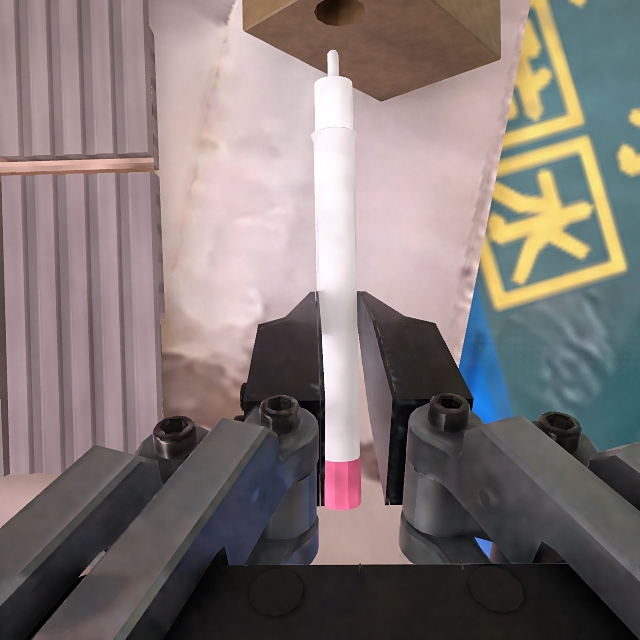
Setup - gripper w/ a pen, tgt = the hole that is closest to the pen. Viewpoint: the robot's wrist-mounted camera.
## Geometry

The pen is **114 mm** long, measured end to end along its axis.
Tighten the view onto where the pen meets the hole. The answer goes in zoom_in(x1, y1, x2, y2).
zoom_in(210, 0, 480, 270)
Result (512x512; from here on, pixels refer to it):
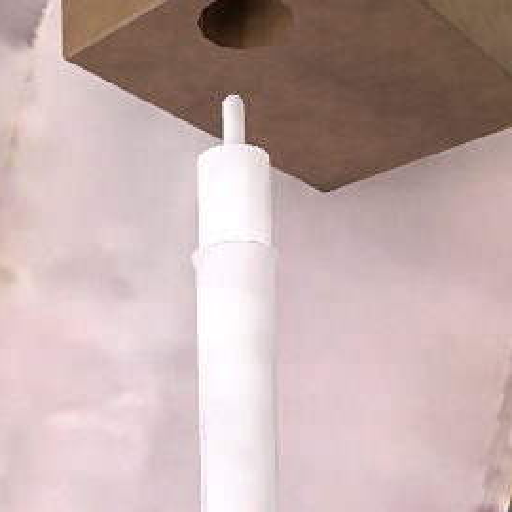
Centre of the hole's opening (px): [246, 22]
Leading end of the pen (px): [232, 95]
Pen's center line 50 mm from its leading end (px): [239, 475]
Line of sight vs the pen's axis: 64 degrees
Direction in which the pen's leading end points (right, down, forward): [-0.02, -1.00, -0.02]
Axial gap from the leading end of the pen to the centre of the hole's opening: 7.7 mm
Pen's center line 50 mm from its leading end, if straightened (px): [236, 473]
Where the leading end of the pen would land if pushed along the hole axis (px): [232, 37]

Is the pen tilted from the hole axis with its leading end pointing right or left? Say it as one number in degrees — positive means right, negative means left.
0

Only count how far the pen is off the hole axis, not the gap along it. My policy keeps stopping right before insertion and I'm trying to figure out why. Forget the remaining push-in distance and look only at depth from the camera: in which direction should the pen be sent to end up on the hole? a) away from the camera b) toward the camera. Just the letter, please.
b

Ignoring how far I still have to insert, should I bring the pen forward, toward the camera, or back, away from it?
I should bring it forward.

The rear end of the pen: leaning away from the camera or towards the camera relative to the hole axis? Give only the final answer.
Away

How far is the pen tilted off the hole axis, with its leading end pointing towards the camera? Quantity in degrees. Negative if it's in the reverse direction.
2
